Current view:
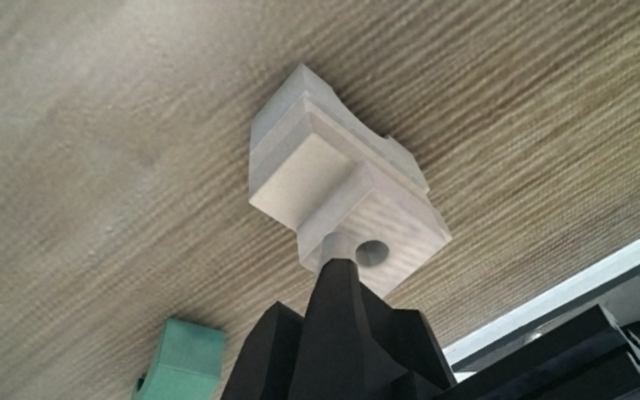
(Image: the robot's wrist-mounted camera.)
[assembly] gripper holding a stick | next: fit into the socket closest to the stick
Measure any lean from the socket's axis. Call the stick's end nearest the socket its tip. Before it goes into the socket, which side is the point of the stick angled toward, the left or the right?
It's angled toward the right.
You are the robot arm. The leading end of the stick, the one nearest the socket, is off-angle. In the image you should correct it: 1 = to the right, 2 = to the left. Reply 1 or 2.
2
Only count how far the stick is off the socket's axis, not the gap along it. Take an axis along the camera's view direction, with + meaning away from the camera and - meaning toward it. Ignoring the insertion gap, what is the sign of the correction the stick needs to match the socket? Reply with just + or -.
+
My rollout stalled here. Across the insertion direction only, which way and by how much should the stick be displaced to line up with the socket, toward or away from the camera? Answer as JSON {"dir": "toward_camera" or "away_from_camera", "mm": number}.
{"dir": "away_from_camera", "mm": 7.7}
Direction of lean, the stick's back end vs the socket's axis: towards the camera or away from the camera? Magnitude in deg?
5° towards
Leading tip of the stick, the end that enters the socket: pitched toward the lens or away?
Away
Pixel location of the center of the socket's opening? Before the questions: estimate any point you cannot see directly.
(371, 255)
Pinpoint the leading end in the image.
(338, 245)
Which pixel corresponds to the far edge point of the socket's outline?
(374, 268)
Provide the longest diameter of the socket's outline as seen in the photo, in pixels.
35
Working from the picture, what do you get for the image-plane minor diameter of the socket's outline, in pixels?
27
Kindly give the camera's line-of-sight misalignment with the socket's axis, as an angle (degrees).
41
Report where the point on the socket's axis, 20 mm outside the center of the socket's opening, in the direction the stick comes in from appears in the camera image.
(387, 308)
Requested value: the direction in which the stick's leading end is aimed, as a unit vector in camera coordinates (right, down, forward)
[0.09, -0.51, 0.86]
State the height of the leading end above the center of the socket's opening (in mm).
2.0
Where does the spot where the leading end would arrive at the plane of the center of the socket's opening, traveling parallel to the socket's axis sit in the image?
(337, 240)
